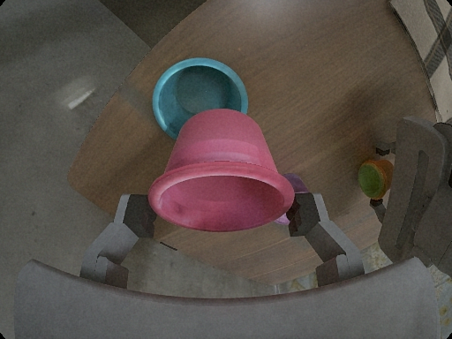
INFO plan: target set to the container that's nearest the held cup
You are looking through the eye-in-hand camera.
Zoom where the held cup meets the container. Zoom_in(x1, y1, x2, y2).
zoom_in(90, 0, 340, 250)
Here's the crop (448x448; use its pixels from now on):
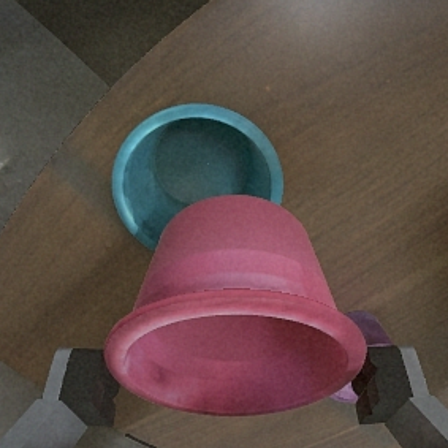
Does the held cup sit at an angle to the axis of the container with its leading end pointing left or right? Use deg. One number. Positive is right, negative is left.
-1.0
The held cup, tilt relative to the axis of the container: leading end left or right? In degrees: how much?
Left, 1.0°
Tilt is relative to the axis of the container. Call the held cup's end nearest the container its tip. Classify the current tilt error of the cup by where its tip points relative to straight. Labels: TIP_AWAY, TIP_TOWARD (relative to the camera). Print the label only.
TIP_TOWARD
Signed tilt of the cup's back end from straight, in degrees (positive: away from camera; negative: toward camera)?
+13.1°
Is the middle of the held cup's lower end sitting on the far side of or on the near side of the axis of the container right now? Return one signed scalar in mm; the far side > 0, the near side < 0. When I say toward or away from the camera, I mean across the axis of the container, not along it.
7.2
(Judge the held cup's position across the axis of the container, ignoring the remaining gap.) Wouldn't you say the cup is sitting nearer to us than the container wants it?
No
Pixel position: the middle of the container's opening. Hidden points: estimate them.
(195, 191)
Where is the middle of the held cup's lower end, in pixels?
(234, 254)
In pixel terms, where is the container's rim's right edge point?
(270, 198)
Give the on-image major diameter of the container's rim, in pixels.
149 px
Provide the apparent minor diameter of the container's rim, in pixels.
136 px
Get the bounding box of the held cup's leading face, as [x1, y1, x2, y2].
[159, 192, 309, 299]
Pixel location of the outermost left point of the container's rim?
(121, 187)
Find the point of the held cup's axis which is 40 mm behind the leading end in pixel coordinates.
(235, 358)
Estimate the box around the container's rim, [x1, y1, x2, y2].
[122, 117, 270, 254]
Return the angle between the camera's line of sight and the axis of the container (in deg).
22.4°
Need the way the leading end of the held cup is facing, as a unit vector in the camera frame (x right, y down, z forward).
[-0.02, -0.81, 0.59]
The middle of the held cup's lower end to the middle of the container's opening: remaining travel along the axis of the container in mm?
36.6 mm
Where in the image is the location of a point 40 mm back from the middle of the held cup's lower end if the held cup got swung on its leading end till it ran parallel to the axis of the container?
(236, 338)
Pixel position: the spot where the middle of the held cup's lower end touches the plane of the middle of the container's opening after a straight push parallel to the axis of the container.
(233, 210)
